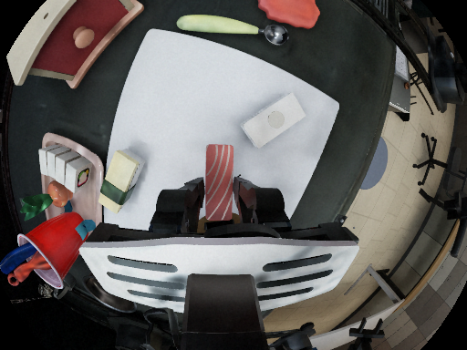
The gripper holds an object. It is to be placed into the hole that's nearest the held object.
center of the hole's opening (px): (219, 224)
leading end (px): (218, 218)
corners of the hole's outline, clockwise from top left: (206, 222), (232, 219), (233, 226), (205, 229)
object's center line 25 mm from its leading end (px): (218, 195)
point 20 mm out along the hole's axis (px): (216, 208)
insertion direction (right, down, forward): [0.09, 0.94, 0.32]
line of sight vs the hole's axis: 56°
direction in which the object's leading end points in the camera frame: [-0.03, 0.99, 0.10]
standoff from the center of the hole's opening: 0.79 cm
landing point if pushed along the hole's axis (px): (219, 224)

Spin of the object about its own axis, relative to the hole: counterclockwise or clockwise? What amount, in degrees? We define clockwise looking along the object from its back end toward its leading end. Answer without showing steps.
1° counterclockwise

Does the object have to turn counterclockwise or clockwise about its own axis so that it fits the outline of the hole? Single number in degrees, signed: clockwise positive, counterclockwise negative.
1

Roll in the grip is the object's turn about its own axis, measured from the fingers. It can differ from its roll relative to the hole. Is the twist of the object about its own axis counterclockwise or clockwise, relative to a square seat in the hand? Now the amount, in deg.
1° counterclockwise

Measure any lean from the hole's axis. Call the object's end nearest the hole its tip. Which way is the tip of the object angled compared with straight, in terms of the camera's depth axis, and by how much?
Toward the camera, 12°

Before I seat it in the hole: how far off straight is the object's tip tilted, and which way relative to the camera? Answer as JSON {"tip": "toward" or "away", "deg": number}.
{"tip": "toward", "deg": 12}

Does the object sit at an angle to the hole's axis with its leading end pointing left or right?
left
